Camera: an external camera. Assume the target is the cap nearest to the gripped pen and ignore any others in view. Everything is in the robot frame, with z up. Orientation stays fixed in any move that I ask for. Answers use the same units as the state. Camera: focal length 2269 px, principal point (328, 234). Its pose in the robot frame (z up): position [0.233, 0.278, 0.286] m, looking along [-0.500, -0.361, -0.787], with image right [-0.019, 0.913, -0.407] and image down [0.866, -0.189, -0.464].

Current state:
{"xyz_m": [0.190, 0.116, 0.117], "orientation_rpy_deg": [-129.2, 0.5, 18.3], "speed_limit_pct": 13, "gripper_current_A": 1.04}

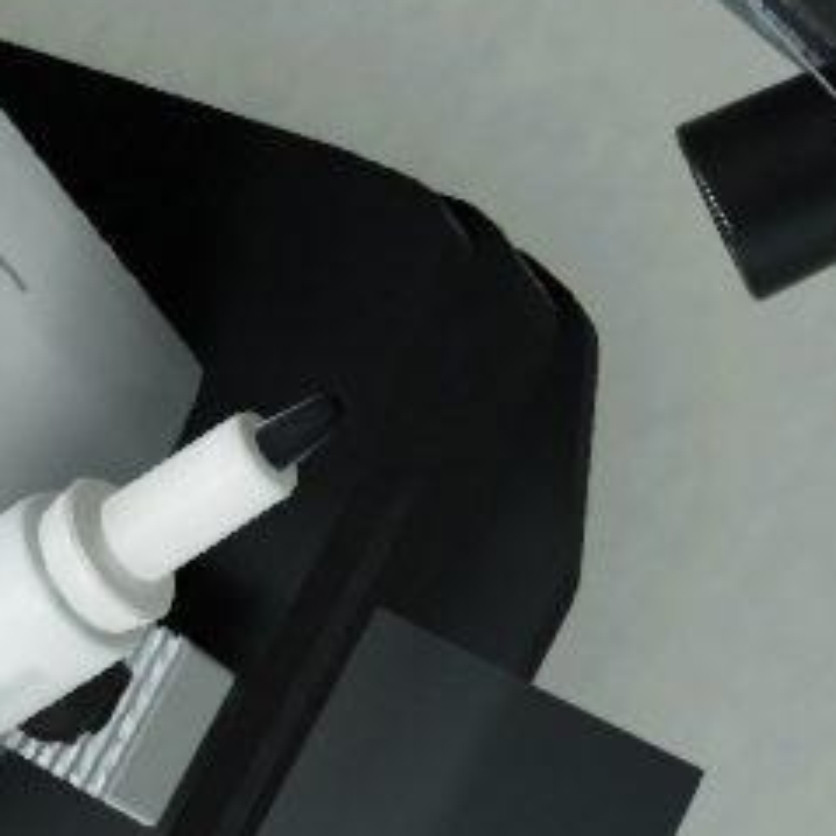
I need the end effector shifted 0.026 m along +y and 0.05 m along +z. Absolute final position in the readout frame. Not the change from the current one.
[0.190, 0.142, 0.167]
